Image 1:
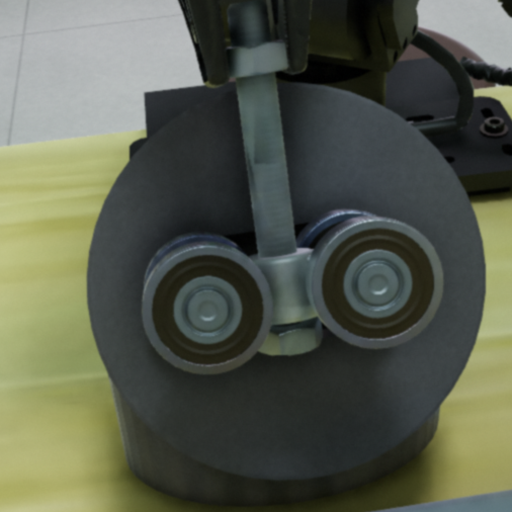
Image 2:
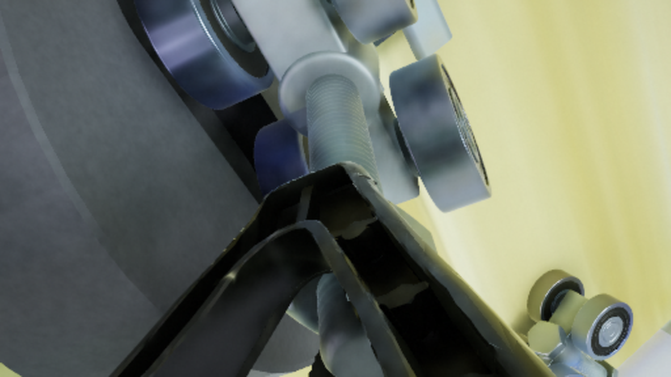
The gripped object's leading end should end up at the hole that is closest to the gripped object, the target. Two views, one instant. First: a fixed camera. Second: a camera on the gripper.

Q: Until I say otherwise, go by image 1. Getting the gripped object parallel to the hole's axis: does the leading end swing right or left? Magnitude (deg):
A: Left, 1 deg
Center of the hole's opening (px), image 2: (229, 99)
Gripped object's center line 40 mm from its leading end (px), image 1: (289, 294)
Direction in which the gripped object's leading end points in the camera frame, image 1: [0.01, -0.10, 0.99]
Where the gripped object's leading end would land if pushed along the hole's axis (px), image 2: (236, 122)

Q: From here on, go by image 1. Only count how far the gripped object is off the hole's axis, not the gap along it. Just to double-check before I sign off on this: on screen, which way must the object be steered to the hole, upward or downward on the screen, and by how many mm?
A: Downward, 2.9 mm

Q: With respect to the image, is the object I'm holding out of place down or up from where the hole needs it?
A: up
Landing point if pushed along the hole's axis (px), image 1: (271, 275)
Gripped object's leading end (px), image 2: (241, 120)
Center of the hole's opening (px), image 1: (287, 285)
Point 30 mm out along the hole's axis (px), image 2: (343, 45)

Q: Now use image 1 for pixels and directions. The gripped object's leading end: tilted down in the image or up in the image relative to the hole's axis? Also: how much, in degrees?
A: Up, 1 deg

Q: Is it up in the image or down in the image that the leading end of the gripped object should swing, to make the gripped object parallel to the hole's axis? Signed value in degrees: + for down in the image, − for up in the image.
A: 1
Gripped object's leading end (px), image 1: (272, 276)
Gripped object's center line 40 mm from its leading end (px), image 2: (401, 50)
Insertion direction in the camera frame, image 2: [-0.88, 0.35, 0.31]
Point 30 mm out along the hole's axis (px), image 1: (303, 297)

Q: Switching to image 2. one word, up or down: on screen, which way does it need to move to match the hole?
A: up
